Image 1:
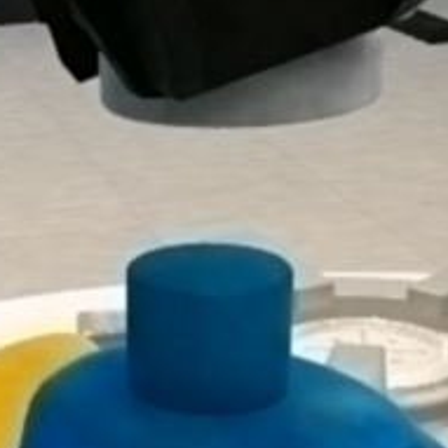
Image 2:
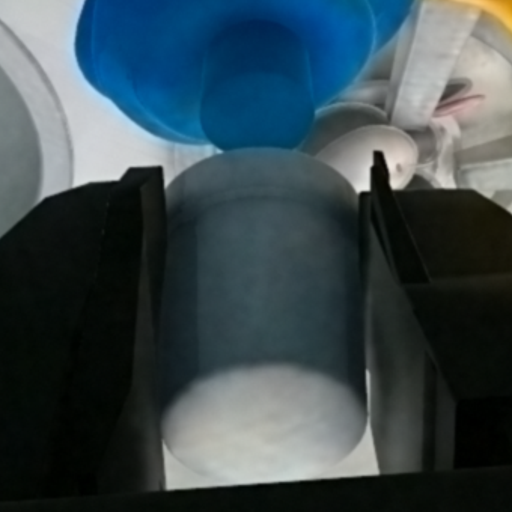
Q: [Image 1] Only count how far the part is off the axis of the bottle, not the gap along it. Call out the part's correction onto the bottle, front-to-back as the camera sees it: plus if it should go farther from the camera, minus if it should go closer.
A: -0.8 mm

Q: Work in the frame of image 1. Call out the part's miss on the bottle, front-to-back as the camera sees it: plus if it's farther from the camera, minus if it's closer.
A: +0.8 mm

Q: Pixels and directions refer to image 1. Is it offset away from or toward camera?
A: Away

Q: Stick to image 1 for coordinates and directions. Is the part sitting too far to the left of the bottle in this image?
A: No

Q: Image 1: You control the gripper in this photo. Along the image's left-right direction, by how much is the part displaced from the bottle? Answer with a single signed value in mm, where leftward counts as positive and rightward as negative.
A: -2.6 mm
